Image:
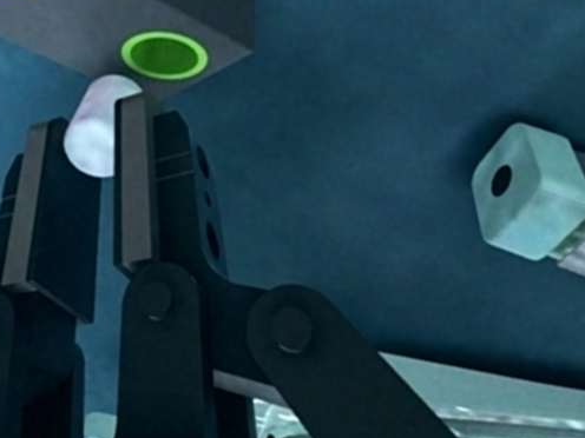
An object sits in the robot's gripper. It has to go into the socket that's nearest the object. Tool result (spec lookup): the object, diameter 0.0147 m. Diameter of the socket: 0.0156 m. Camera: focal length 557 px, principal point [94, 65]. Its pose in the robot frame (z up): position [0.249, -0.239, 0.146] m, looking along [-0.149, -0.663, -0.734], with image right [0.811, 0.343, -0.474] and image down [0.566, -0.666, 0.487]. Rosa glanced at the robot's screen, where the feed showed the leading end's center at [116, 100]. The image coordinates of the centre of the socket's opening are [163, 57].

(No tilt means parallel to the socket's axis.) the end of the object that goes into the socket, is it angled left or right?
right
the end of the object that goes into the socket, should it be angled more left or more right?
left
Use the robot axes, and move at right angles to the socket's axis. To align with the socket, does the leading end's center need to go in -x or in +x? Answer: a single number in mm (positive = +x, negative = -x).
+6.8
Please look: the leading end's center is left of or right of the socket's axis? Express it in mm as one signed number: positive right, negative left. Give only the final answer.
-9.5
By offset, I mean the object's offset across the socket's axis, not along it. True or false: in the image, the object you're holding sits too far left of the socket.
True
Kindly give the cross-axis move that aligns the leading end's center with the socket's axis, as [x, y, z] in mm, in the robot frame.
[6.8, 12.3, 0.7]
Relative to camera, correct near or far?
Near
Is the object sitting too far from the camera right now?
Yes
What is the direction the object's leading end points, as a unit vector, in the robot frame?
[-0.19, -0.21, -0.96]
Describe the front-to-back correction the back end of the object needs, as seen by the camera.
Leaning away from the camera
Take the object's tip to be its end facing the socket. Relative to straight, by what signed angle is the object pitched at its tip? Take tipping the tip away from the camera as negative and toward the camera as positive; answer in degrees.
-31°
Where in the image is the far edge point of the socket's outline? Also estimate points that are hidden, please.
[160, 74]
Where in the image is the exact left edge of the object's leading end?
[86, 94]
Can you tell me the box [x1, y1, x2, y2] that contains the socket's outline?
[129, 37, 198, 74]
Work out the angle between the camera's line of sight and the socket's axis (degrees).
57°
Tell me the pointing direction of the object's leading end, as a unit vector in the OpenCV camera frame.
[0.23, -0.44, 0.87]
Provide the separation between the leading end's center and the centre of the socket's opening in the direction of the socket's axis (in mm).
7.5 mm
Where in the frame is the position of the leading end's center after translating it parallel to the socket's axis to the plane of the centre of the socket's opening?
[120, 74]
